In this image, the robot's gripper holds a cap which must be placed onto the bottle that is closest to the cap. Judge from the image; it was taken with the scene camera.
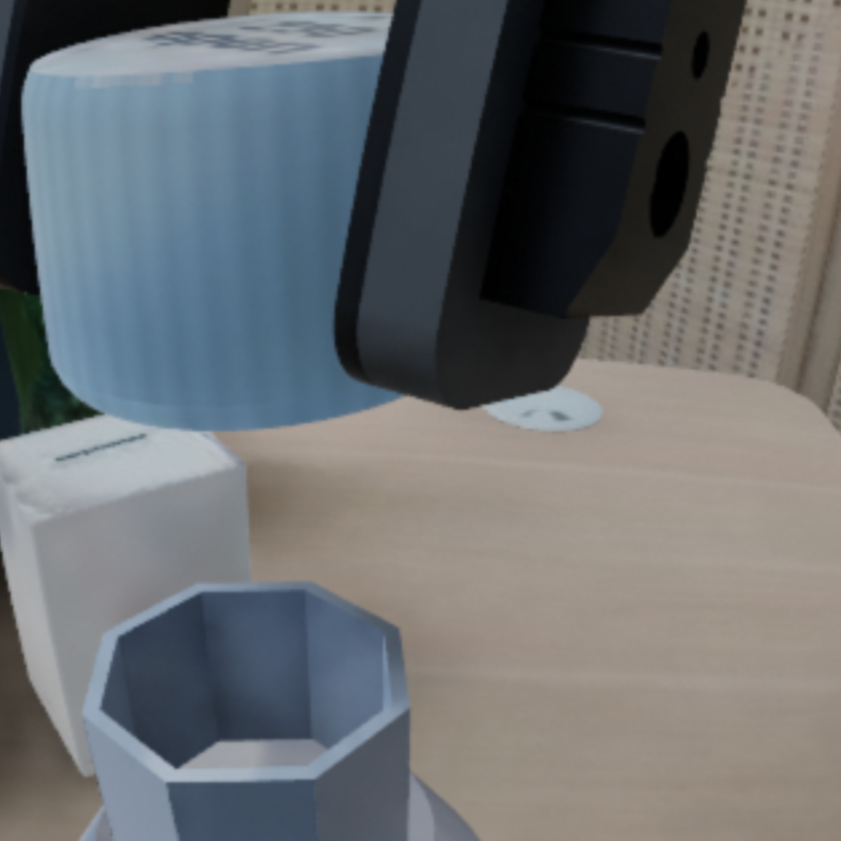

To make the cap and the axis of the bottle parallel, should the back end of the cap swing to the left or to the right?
right

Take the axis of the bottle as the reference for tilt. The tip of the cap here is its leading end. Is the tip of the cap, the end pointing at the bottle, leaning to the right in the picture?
Yes

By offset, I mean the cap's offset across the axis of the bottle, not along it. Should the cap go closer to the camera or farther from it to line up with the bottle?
Closer

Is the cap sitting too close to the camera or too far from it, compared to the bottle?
Too far

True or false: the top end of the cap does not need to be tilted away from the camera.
False

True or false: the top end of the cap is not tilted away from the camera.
True

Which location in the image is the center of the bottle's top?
(246, 669)

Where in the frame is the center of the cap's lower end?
(270, 325)

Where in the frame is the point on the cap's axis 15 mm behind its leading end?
(259, 134)

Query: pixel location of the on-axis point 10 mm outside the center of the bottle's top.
(238, 566)

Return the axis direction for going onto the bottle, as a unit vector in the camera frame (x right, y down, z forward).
[-0.13, 0.84, 0.52]

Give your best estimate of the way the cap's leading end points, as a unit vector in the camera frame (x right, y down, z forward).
[-0.08, 0.78, 0.61]

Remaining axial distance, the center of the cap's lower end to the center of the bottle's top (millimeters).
26.8 mm

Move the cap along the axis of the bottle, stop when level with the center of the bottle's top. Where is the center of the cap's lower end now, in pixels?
(277, 616)

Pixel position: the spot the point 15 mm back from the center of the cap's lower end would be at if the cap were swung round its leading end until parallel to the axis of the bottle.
(276, 130)

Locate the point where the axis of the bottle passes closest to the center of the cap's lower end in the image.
(230, 359)
